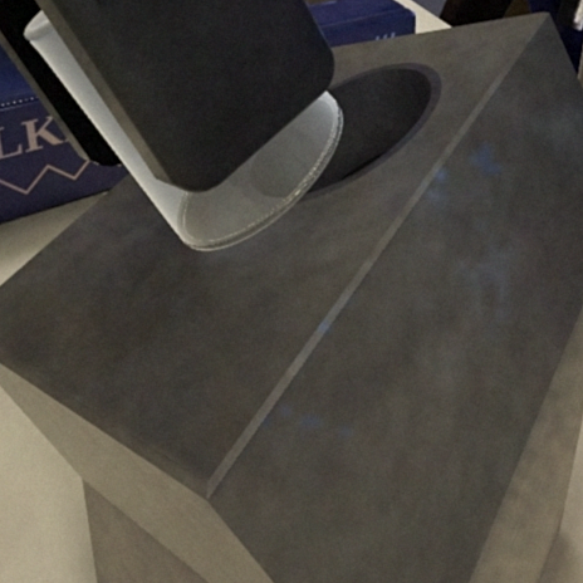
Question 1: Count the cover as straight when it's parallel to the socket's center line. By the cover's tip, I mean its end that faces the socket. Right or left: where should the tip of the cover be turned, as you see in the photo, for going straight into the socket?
left
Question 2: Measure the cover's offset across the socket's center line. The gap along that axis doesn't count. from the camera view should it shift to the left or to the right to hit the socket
to the right
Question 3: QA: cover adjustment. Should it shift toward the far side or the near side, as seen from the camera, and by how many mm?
Far side, 5 mm
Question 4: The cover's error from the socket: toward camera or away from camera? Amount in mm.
Toward camera, 5 mm.
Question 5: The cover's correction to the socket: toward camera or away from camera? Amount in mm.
Away from camera, 5 mm.
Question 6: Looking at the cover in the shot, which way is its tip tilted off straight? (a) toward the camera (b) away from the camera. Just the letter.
b
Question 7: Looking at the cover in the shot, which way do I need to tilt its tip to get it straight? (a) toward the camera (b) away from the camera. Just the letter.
a
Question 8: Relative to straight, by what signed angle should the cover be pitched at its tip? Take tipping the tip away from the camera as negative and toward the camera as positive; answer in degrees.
+5°
